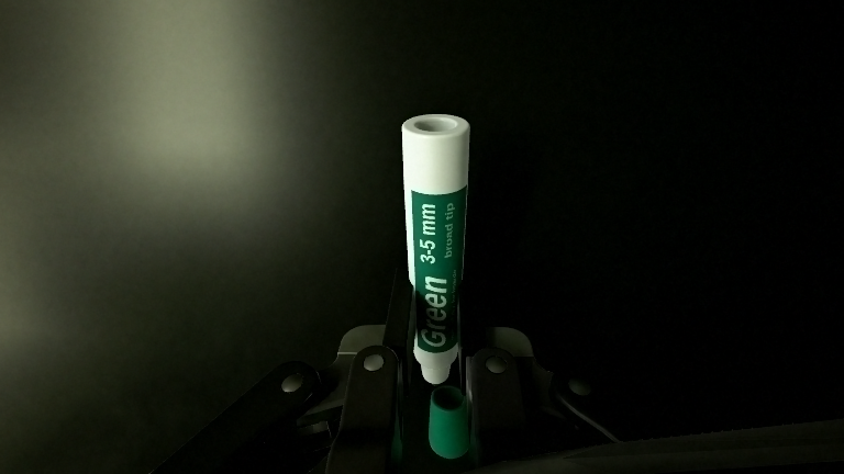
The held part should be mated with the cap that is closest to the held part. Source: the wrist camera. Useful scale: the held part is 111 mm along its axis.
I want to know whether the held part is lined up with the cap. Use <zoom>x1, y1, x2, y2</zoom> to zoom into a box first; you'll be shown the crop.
<zoom>340, 270, 500, 430</zoom>
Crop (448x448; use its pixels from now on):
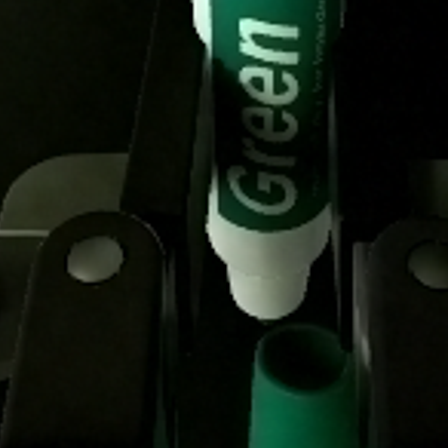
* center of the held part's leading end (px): x=268, y=315
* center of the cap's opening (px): x=305, y=356
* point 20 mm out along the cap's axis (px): x=306, y=244
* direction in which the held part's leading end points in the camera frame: [0.02, 0.82, 0.58]
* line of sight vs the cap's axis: 49 deg
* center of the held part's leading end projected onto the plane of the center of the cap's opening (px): x=268, y=354
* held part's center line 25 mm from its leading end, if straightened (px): x=267, y=171

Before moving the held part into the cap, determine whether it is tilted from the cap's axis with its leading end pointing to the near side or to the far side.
far side

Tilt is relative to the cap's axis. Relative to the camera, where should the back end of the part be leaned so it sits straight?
Away from the camera

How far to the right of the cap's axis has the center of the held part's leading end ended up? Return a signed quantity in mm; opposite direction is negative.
-5.7

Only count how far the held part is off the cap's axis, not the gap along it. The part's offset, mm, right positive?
-5.7 mm
